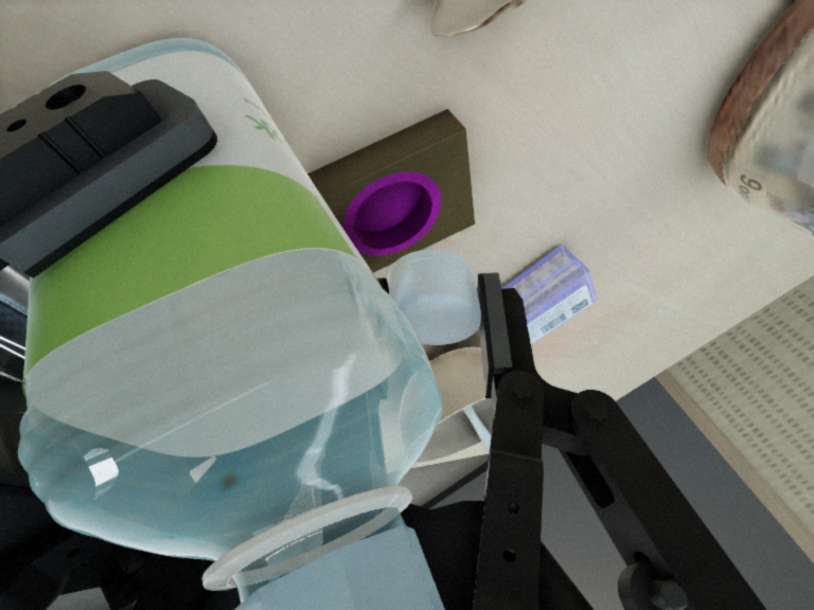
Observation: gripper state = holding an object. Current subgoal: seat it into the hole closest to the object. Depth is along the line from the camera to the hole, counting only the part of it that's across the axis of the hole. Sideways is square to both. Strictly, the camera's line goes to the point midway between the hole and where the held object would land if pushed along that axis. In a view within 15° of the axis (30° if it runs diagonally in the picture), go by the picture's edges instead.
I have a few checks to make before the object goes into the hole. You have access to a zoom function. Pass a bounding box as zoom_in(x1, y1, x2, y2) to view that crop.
zoom_in(310, 140, 550, 380)
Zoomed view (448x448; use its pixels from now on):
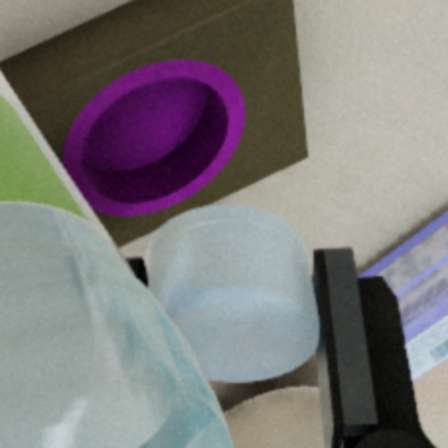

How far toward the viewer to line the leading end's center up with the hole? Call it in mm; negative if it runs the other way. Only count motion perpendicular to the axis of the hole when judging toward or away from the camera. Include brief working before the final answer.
Leading end at (226, 259), hole at (156, 144)
Gap along the axis ≈ 37.0 mm
Pushed straight in, it lands at (158, 142)
Its miss has a component of 0.8 px toward the viewer
Scale that way ≈ 3.15 px/mm
Offset = 0.8 / 3.15 = 0.3 mm
So: -0.3

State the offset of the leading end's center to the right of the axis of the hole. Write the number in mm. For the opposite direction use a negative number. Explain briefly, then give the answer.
Leading end at (226, 259), hole at (156, 144)
Gap along the axis ≈ 37.0 mm
Pushed straight in, it lands at (158, 142)
Its miss has a component of 1.9 px to the right
Scale that way ≈ 4.43 px/mm
Offset = 1.9 / 4.43 = 0.4 mm
So: 0.4

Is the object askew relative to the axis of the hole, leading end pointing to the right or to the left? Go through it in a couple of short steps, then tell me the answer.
Leading end at (226, 259)
20 mm back along its center line: (226, 343)
If it were straight, that would be at (271, 336)
The difference has a component of 42.5 px to the left
At about 5.42 px/mm, that's 42.5 / 5.42 = 7.8 mm
Its tail end leans asin(7.8 / 20) = 23° that way, so its leading end points to the right
So: right

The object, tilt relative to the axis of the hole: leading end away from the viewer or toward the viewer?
away

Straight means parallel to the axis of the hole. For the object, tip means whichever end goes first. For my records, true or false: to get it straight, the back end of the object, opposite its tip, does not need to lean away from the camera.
False

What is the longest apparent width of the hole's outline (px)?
158

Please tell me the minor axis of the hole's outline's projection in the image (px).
109

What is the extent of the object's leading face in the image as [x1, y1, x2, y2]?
[146, 203, 307, 306]

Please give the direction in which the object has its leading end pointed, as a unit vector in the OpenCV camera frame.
[0.04, -0.81, 0.59]

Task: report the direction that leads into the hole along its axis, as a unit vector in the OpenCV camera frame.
[-0.39, -0.75, 0.54]

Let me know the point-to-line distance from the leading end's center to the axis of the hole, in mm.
0.5
